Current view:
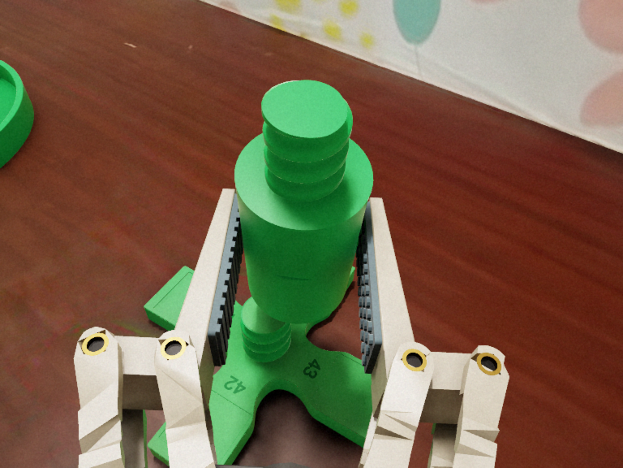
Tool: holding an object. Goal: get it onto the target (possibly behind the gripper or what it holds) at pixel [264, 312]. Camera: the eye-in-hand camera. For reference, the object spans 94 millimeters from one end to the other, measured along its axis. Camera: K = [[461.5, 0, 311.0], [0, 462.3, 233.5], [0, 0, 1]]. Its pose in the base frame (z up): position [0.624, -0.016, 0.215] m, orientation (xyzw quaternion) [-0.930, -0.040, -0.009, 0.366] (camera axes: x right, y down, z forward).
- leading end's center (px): (298, 277)
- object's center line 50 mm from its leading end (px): (302, 206)
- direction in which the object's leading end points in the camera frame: [-0.05, 0.55, 0.83]
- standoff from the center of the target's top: 21 mm
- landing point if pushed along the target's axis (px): (296, 305)
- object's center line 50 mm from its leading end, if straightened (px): (301, 188)
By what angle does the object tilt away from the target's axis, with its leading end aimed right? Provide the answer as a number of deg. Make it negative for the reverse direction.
0
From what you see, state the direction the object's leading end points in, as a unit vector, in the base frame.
[-0.02, 0.16, -0.99]
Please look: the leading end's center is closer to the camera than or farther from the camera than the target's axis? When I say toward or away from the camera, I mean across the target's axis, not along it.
farther
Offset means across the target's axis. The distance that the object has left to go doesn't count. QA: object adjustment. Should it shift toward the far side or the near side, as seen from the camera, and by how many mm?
Near side, 3 mm
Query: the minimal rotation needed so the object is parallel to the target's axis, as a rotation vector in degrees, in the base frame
[-9, -1, 0]
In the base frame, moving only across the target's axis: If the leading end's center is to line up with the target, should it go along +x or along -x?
-x
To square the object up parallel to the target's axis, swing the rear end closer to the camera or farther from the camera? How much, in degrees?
farther, 9°
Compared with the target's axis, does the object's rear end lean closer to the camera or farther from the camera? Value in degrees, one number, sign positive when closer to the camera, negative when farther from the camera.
9
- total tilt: 9°
